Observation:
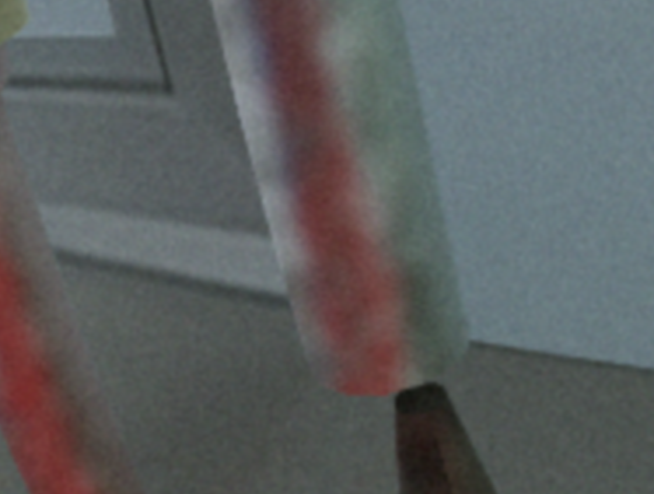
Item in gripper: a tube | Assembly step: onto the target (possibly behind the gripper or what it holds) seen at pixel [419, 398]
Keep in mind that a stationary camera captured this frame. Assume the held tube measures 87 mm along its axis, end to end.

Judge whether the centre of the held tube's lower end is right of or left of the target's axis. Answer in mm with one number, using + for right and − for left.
-1.2

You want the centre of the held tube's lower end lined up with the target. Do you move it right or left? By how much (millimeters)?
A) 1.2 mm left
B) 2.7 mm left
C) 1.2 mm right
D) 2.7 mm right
C

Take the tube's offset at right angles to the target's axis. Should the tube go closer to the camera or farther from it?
Closer

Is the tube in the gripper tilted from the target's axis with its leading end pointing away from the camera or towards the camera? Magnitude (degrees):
0°
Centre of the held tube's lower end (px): (389, 348)
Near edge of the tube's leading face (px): (400, 391)
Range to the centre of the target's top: 8.1 cm
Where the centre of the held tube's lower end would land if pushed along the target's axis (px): (394, 368)
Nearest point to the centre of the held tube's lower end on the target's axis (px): (414, 378)
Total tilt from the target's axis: 0°
